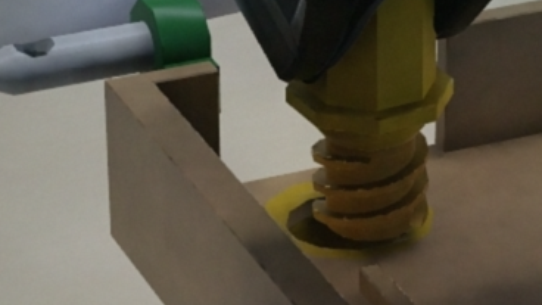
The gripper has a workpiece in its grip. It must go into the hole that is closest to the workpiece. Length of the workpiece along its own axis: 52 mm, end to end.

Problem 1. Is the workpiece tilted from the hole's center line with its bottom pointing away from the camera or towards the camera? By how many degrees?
0°

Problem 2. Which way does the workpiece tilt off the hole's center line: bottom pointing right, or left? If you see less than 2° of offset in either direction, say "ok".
ok

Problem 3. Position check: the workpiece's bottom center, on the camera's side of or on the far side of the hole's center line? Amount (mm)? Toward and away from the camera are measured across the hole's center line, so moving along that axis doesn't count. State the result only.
5.2 mm to the camera's side
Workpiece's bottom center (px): (370, 220)
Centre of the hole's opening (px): (347, 217)
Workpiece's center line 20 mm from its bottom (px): (369, 106)
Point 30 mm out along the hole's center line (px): (348, 46)
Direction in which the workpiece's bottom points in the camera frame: [0.02, 0.88, 0.48]
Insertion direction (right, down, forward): [0.01, 0.87, 0.49]
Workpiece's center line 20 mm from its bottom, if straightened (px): (371, 106)
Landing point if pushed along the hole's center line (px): (370, 233)
